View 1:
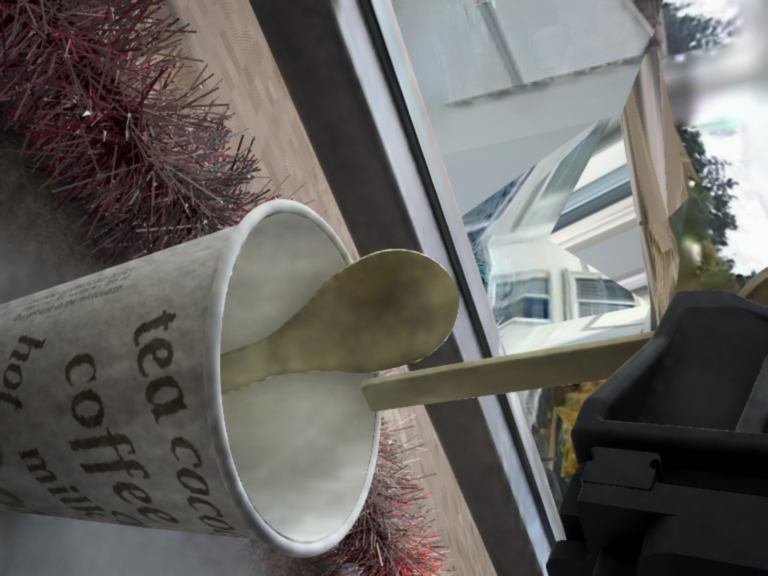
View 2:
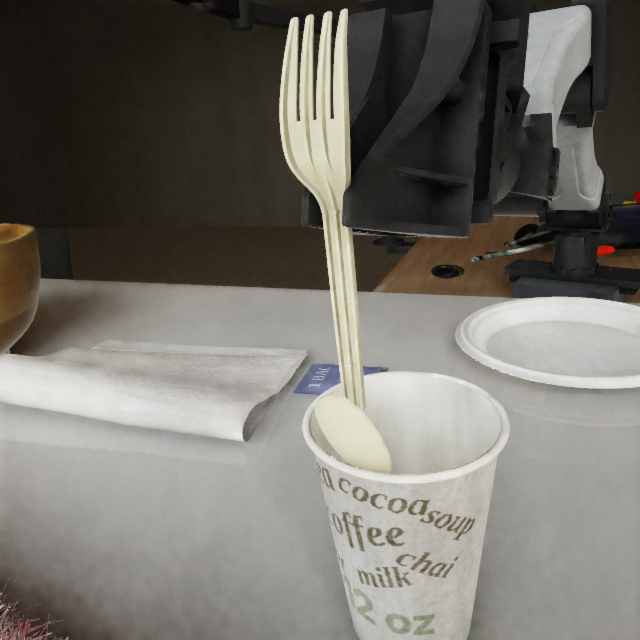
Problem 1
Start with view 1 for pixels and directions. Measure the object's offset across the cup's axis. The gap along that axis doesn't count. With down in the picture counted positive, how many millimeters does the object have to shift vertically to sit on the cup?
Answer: -8.3 mm
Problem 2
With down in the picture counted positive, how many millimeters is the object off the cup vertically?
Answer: 8.3 mm
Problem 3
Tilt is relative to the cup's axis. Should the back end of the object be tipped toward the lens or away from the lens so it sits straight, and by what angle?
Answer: Toward the lens, 3°
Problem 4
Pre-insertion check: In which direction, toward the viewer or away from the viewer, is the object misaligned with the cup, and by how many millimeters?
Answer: Away from the viewer, 19.9 mm
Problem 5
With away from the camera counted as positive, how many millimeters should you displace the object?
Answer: -19.9 mm
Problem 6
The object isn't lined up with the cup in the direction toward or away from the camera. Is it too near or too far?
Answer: Too far
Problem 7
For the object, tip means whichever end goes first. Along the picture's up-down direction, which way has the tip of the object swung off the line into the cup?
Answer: Downward
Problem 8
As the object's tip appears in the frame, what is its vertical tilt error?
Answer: Tip tilted down
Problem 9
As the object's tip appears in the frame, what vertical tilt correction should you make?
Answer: Tip tilted up
